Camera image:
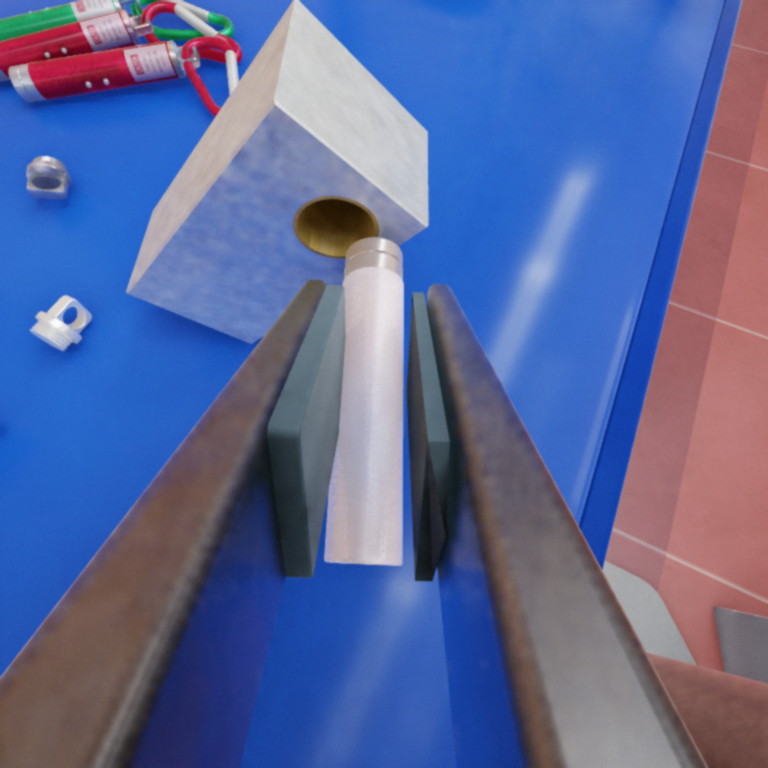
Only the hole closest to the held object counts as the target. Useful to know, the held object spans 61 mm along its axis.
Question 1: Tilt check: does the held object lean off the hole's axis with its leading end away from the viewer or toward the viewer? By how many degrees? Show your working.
If it were straight, the held object would be seen about 49° from end-on
It's seen about 51° from end-on
Its back end leans 51 - 49 = 2° away from the viewer, so its leading end points toward the viewer
So: 2° toward

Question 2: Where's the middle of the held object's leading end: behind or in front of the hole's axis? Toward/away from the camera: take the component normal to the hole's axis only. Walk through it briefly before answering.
Leading end at (374, 251), hole at (336, 230)
Gap along the axis ≈ 2.7 mm
Pushed straight in, it lands at (375, 241)
Its miss has a component of 7.3 px away from the viewer
Scale that way ≈ 3.37 px/mm
Offset = 7.3 / 3.37 = 2.2 mm
So: Behind

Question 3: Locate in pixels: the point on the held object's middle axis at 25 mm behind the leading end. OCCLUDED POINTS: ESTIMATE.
(367, 357)

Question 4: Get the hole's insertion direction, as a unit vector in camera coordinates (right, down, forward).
[0.03, -0.91, 0.41]

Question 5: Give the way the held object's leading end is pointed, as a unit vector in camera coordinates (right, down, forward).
[0.04, -0.92, 0.39]

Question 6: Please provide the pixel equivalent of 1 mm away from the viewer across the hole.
3.5

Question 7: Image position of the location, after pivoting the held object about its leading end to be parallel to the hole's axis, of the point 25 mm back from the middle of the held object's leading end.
(368, 355)
